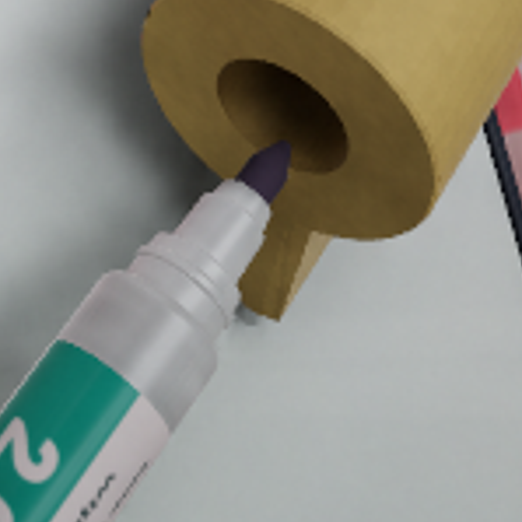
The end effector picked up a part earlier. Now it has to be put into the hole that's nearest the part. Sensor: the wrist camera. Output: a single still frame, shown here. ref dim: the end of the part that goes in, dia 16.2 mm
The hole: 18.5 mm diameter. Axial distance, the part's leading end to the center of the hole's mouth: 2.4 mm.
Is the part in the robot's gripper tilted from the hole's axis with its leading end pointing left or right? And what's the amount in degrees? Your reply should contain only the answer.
Right, 1 degree
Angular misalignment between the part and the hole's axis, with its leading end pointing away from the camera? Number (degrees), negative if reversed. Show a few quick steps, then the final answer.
Leading end at (287, 143)
30 mm back along its center line: (142, 345)
If it were straight, that would be at (154, 334)
The difference has a component of 19.3 px away from the camera
At about 3.95 px/mm, that's 19.3 / 3.95 = 4.9 mm
Its rear end leans asin(4.9 / 30) = 9° that way, so its leading end points towards the camera
=> -9
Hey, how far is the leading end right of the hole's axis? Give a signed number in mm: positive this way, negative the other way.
2.4
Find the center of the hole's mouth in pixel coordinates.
(281, 116)
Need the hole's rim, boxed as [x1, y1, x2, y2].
[216, 59, 348, 173]
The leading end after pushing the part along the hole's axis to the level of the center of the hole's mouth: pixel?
(296, 129)
